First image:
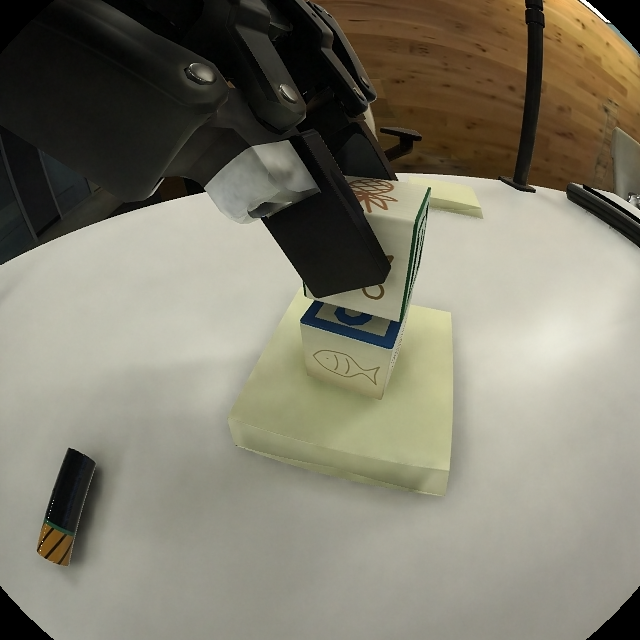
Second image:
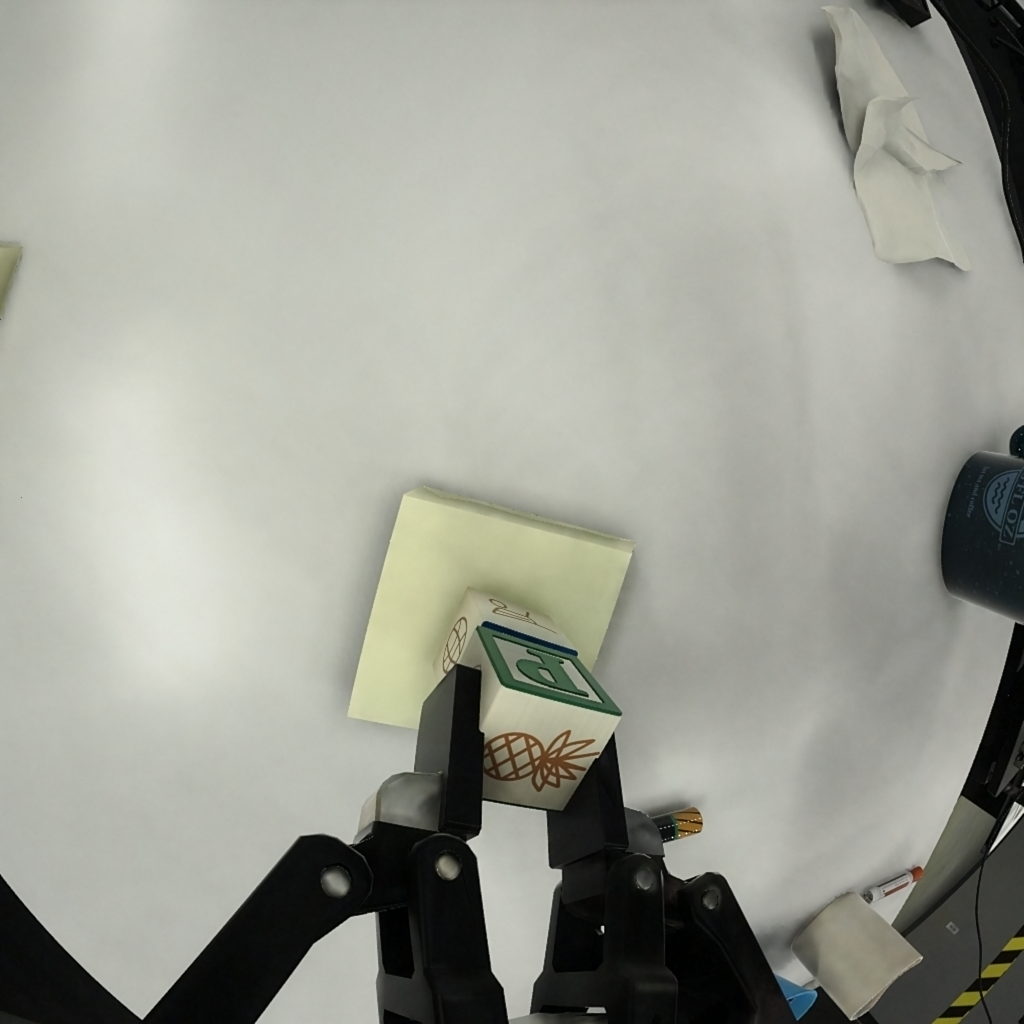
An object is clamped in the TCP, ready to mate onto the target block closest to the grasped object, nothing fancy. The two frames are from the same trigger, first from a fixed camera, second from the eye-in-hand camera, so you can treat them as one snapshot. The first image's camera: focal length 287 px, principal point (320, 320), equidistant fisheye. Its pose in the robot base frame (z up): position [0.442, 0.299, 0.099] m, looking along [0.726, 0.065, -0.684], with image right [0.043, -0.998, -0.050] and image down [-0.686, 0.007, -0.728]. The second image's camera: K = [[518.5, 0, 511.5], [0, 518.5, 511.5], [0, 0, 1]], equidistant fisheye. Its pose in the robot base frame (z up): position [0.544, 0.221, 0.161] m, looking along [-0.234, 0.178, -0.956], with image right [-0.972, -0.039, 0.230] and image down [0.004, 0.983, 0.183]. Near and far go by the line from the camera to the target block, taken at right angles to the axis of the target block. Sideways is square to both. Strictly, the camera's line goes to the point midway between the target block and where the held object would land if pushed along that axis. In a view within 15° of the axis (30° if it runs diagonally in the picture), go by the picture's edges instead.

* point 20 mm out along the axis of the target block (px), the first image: (363, 249)
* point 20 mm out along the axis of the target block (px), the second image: (530, 722)
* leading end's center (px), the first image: (366, 281)
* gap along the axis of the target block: 6.4 mm
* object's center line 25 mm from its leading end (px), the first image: (370, 207)
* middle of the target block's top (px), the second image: (511, 683)
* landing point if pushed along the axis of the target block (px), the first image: (365, 297)
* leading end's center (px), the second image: (505, 689)
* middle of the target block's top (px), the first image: (360, 303)
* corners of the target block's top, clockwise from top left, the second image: (484, 620), (580, 651), (535, 737), (441, 713)
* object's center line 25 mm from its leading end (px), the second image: (531, 744)
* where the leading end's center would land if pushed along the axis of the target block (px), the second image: (499, 678)
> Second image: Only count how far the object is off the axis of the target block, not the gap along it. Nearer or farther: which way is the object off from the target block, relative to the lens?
Nearer
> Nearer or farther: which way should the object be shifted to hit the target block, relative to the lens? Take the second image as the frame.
Farther
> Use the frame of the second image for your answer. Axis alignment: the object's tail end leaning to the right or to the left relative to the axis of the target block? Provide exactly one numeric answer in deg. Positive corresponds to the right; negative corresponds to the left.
0
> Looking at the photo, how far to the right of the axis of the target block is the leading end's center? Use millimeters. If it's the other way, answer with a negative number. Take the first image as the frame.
+1.6
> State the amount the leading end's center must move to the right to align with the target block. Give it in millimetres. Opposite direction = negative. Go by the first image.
-1.6
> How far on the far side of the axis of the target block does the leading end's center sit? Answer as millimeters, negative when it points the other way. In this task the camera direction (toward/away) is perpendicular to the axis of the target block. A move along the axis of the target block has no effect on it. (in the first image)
+3.4
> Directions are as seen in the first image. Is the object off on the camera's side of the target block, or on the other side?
the other side
